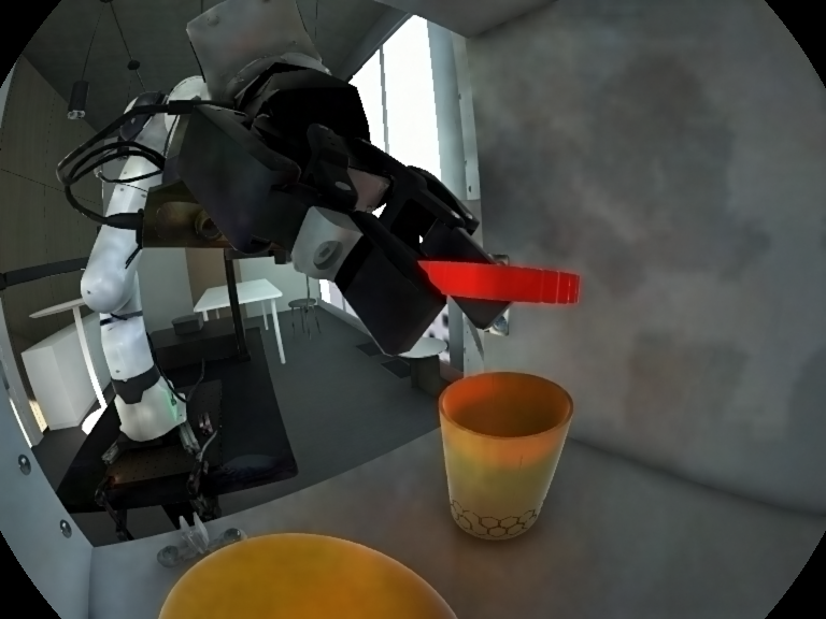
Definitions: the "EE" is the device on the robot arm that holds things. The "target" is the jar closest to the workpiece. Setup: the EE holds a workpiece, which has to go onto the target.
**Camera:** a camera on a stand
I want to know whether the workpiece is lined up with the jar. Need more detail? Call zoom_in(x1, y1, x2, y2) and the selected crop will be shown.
zoom_in(370, 230, 660, 520)
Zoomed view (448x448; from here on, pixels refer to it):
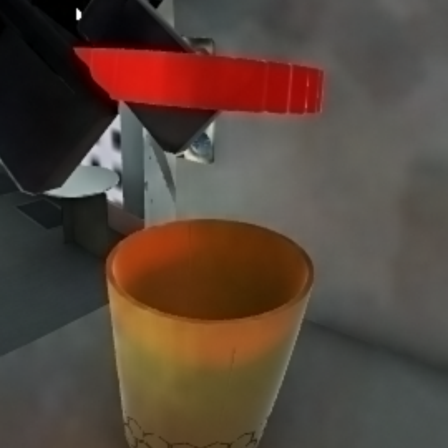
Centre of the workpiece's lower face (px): [189, 98]
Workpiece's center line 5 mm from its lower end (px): [191, 72]
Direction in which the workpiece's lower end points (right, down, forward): [-0.06, 0.99, 0.12]
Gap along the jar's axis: 35.3 mm
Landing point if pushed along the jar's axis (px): [185, 263]
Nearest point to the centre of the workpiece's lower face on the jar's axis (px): [216, 97]
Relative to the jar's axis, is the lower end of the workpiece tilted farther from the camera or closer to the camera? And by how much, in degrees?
8 degrees closer
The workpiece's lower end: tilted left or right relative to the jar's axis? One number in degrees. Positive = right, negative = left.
-5
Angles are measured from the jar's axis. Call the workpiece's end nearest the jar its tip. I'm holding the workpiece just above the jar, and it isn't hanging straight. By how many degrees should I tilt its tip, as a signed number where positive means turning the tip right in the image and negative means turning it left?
5°
